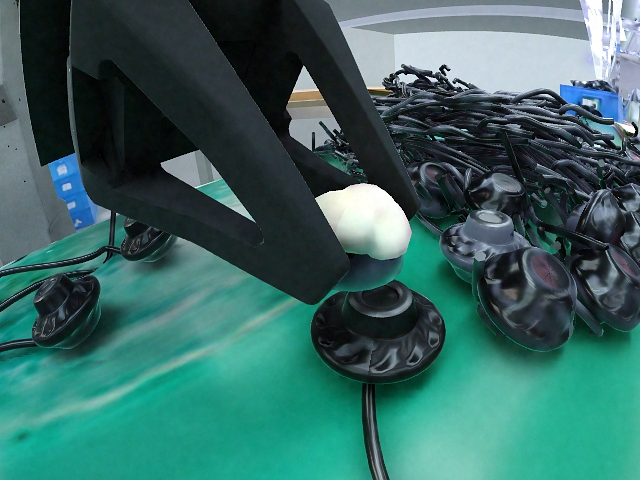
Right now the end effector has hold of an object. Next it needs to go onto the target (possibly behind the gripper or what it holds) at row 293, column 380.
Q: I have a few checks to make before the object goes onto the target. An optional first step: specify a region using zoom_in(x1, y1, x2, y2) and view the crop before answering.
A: zoom_in(210, 130, 450, 370)
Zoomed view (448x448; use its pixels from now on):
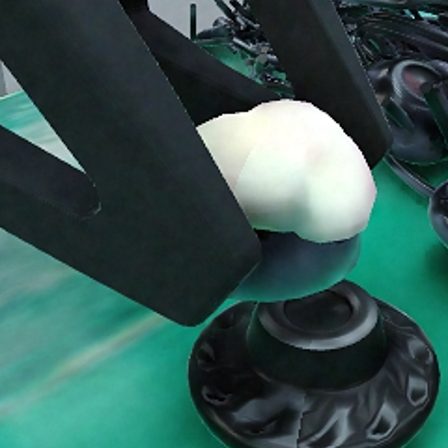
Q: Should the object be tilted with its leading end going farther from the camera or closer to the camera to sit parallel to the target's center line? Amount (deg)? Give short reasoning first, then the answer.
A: Leading end at (265, 243)
10 mm back along its center line: (263, 174)
If it were straight, that would be at (264, 174)
The difference has a component of 0.4 px farther from the camera
At about 3.56 px/mm, that's 0.4 / 3.56 = 0.1 mm
Its top leans asin(0.1 / 10) = 1° that way, so its leading end points closer to the camera
Answer: Farther, 1°
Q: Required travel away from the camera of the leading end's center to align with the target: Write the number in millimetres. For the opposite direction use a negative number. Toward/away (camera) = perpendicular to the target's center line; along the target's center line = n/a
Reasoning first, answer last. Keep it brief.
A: Leading end at (265, 243), target at (318, 305)
Gap along the axis ≈ 13.4 mm
Pushed straight on, it lands at (266, 322)
Its miss has a component of 17.7 px closer to the camera
Scale that way ≈ 4.33 px/mm
Offset = 17.7 / 4.33 = 4.1 mm
Answer: 4.1
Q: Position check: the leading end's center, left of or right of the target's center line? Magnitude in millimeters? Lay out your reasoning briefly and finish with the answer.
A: Leading end at (265, 243), target at (318, 305)
Gap along the axis ≈ 13.4 mm
Pushed straight on, it lands at (266, 322)
Its miss has a component of 51.4 px left
Scale that way ≈ 6.88 px/mm
Offset = 51.4 / 6.88 = 7.5 mm
Answer: Left, 7.5 mm
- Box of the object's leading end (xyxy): [170, 199, 361, 301]
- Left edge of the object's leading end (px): (171, 243)
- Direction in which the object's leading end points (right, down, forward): [0.08, 0.88, 0.46]
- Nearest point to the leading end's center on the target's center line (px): (321, 228)
